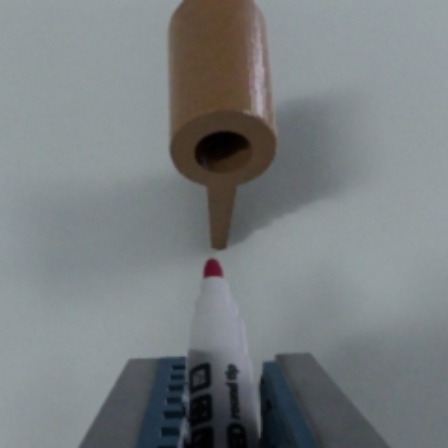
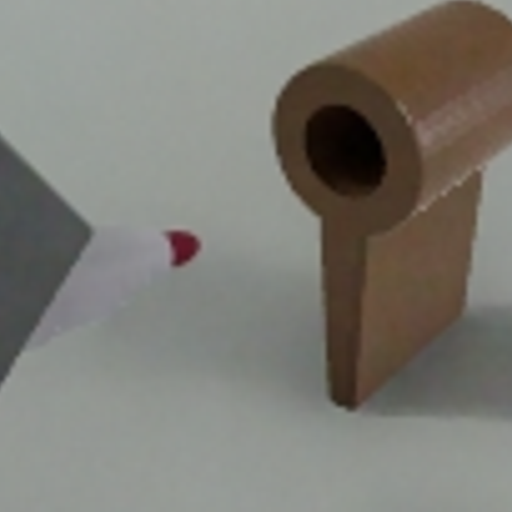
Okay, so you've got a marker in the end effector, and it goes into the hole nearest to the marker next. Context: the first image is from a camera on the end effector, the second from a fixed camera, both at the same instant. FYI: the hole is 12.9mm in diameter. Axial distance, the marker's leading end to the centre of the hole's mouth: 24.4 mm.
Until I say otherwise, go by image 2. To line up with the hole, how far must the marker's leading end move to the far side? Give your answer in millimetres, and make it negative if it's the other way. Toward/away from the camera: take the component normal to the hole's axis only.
-5
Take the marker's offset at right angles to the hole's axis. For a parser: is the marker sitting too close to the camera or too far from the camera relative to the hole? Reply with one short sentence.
It is too far from the camera.
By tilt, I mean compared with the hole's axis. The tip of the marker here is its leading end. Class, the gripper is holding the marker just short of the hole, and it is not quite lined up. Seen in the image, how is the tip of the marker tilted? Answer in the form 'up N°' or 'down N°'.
down 12°
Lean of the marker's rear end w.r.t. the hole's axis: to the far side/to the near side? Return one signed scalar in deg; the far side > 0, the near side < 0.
-11
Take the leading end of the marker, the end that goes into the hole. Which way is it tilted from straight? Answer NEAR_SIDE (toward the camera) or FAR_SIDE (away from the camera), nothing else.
FAR_SIDE
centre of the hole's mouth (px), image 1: (223, 153)
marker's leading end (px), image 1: (212, 259)
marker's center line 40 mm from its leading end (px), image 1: (221, 431)
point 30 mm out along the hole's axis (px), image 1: (230, 276)
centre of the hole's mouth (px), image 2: (343, 151)
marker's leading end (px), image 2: (196, 243)
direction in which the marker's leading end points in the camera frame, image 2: [0.49, -0.23, 0.84]
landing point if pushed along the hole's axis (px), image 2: (322, 165)
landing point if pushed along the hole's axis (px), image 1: (208, 163)
